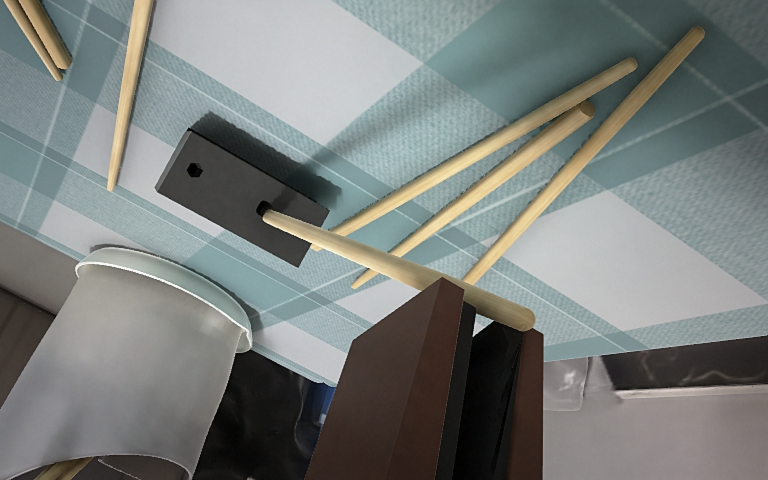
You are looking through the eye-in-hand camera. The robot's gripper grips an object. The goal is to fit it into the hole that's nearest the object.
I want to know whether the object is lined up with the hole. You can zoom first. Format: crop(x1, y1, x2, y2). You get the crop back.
crop(220, 180, 320, 280)
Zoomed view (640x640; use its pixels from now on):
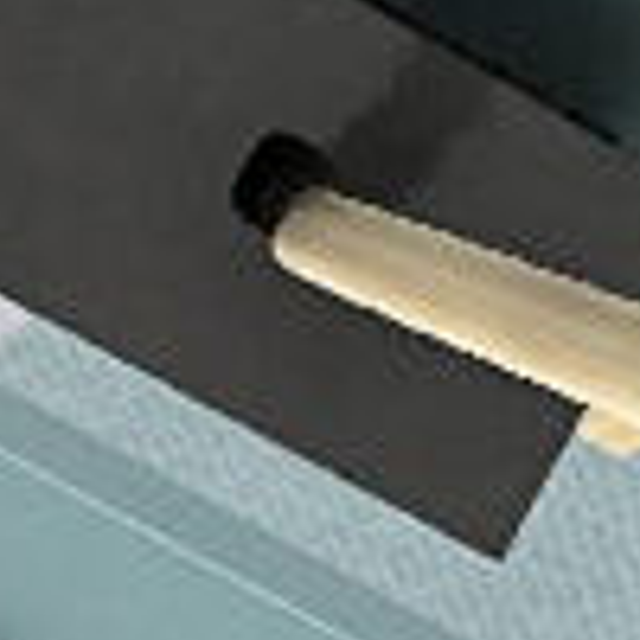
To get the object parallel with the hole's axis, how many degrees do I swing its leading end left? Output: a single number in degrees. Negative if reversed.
-1
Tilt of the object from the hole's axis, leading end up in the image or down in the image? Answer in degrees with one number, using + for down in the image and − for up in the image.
+2
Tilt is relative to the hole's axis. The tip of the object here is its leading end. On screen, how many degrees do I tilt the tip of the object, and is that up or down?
2°, up
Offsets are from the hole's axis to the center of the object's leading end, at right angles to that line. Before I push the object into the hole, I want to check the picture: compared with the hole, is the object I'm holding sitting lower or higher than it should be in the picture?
lower
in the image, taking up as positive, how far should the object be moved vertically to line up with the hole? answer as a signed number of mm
+2.6 mm
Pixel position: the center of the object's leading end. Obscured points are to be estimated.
(320, 237)
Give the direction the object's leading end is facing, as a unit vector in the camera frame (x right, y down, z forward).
[-0.31, -0.10, 0.95]
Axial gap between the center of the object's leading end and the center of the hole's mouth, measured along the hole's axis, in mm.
Unclear from nearly end-on: roughly 0 to 10 mm. A look from the side would settle it.
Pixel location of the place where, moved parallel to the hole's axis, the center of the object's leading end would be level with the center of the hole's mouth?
(312, 232)
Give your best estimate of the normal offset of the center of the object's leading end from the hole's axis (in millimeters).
3.0
